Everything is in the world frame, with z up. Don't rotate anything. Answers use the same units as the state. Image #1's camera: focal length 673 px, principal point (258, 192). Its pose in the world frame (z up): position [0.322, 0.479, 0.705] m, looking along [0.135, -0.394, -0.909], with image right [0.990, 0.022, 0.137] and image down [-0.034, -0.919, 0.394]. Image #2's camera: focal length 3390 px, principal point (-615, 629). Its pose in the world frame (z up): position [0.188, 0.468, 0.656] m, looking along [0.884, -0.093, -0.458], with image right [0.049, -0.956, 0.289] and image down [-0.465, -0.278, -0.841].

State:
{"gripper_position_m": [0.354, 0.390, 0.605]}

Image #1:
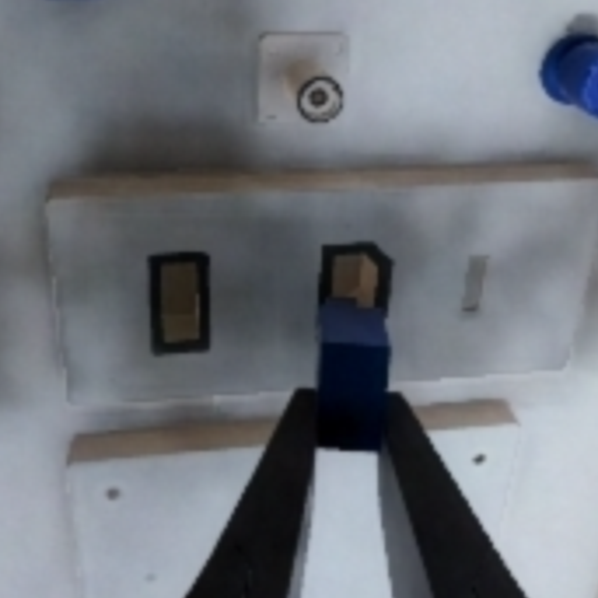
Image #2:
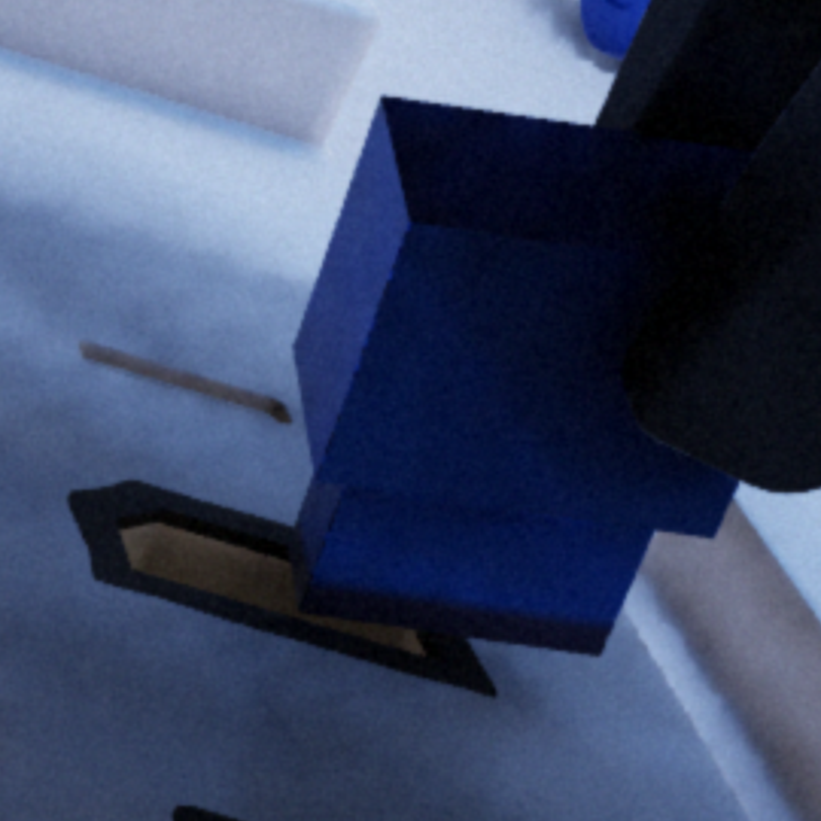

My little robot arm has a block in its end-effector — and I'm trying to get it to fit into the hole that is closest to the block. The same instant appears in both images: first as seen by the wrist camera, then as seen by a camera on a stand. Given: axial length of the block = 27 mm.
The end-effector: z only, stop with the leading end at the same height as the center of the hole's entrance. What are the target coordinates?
[0.354, 0.390, 0.602]
